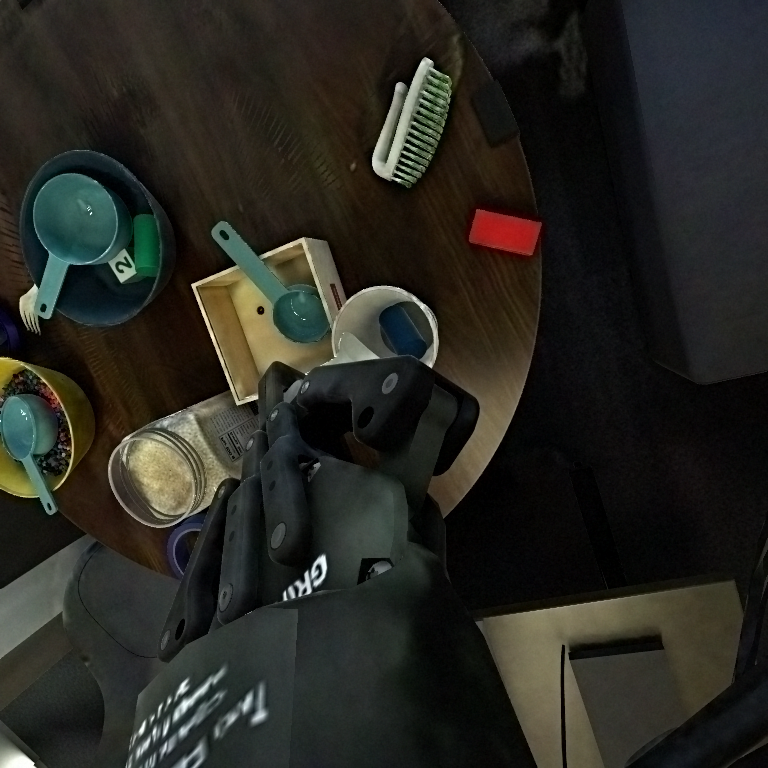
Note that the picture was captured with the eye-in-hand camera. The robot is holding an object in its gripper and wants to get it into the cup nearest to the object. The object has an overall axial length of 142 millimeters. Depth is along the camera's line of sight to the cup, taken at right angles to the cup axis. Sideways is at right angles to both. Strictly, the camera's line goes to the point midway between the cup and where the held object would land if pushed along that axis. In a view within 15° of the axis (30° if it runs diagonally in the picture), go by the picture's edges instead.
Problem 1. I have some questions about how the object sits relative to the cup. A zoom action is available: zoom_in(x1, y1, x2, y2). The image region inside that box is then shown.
zoom_in(280, 240, 490, 450)
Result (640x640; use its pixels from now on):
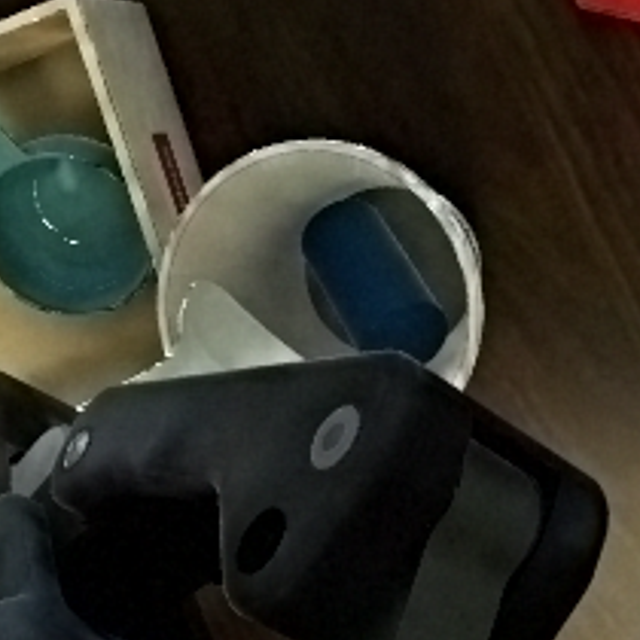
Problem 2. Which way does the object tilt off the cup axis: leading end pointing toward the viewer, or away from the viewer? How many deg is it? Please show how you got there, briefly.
If it were straight, the object would be seen about 18° from end-on
It's seen about 18° from end-on
Its back end leans 18 - 18 = 0°
=> 0°
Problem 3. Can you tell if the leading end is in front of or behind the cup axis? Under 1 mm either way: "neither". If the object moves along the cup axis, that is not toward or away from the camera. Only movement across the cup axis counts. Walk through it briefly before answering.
Leading end at (269,335), cup at (314,309)
Gap along the axis ≈ 59.0 mm
Pushed straight in, it lands at (328,303)
Its miss has a component of 15.6 px toward the viewer
Scale that way ≈ 3.66 px/mm
Offset = 15.6 / 3.66 = 4.3 mm
=> In front
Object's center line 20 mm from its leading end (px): (244,349)
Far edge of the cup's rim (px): (185,379)
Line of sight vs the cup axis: 16°
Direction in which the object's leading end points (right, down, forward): [0.23, -0.22, 0.95]
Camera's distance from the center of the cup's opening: 38.6 cm
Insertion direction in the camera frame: [0.23, -0.21, 0.95]
